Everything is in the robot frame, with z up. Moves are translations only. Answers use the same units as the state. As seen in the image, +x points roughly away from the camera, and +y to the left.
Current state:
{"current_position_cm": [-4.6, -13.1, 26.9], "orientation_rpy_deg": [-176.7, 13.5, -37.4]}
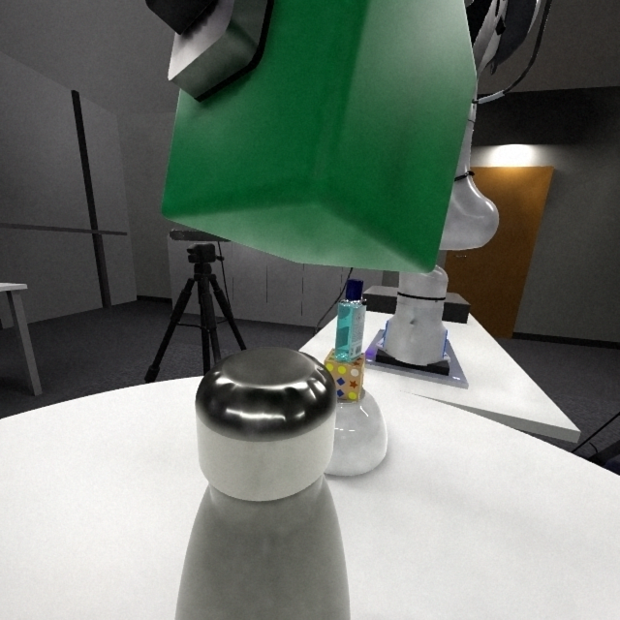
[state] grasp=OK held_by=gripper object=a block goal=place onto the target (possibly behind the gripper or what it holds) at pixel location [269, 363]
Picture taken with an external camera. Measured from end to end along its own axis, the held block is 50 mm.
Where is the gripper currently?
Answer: [-4.6, -13.1, 26.9]
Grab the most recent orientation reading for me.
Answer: [-176.7, 13.5, -37.4]
